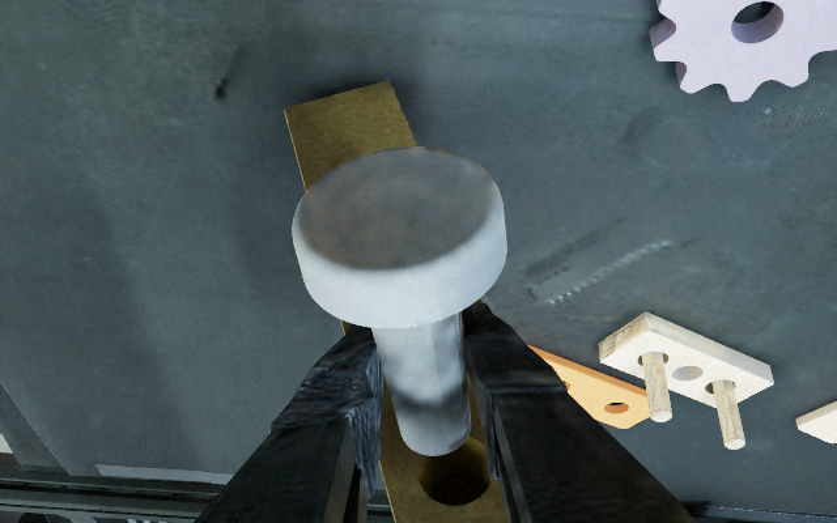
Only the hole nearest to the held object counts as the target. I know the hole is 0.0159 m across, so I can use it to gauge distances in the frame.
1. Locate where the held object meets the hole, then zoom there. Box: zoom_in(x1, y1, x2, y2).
zoom_in(210, 73, 660, 523)
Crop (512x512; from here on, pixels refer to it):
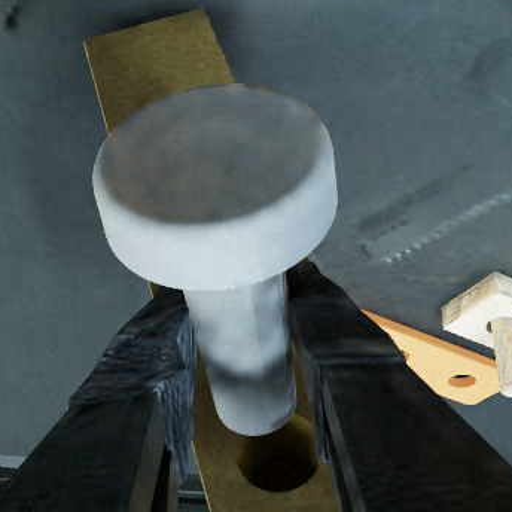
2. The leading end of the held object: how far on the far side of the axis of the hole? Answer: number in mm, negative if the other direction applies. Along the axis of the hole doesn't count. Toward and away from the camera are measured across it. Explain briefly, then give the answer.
Leading end at (256, 402), hole at (278, 450)
Gap along the axis ≈ 15.4 mm
Pushed straight in, it lands at (264, 441)
Its miss has a component of 11.6 px away from the camera
Scale that way ≈ 5.1 px/mm
Offset = 11.6 / 5.1 = 2.3 mm
=> 2.3
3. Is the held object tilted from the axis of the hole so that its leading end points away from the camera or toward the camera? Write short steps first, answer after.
Leading end at (256, 402)
50 mm back along its center line: (215, 181)
If it were straight, that would be at (220, 222)
The difference has a component of 44.1 px away from the camera
At about 5.78 px/mm, that's 44.1 / 5.78 = 7.6 mm
Its rear end leans asin(7.6 / 50) = 9° that way, so its leading end points toward the camera
=> toward
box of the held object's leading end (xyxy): [216, 369, 296, 436]
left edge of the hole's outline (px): (235, 458)
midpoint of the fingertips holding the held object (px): (241, 279)
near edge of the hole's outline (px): (286, 491)
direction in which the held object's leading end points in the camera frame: [0.12, 0.73, 0.67]
